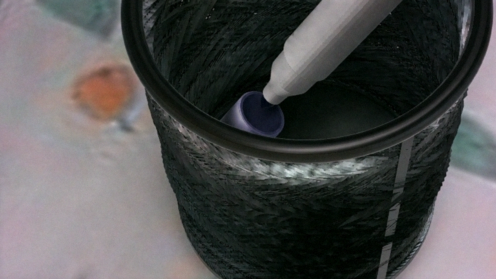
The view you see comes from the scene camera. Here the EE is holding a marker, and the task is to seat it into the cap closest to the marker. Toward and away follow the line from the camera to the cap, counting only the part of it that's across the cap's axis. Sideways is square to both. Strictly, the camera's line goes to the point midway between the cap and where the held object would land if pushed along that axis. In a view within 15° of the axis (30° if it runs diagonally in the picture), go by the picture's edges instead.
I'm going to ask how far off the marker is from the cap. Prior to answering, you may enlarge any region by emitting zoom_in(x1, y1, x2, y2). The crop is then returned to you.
zoom_in(200, 40, 320, 160)
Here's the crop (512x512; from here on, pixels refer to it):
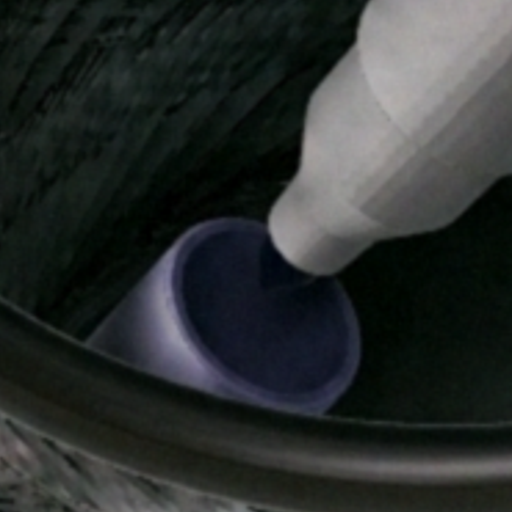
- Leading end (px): (267, 280)
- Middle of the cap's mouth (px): (265, 311)
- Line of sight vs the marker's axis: 44 degrees
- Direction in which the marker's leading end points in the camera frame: [-0.47, 0.49, 0.74]
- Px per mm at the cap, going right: 14.2
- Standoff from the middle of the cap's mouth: 3.5 mm
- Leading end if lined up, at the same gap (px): (290, 285)
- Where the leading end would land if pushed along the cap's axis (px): (242, 305)
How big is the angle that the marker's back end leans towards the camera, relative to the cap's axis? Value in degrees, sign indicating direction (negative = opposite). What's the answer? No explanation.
1
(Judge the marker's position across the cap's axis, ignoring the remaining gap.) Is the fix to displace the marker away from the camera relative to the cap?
Yes
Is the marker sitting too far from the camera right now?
No
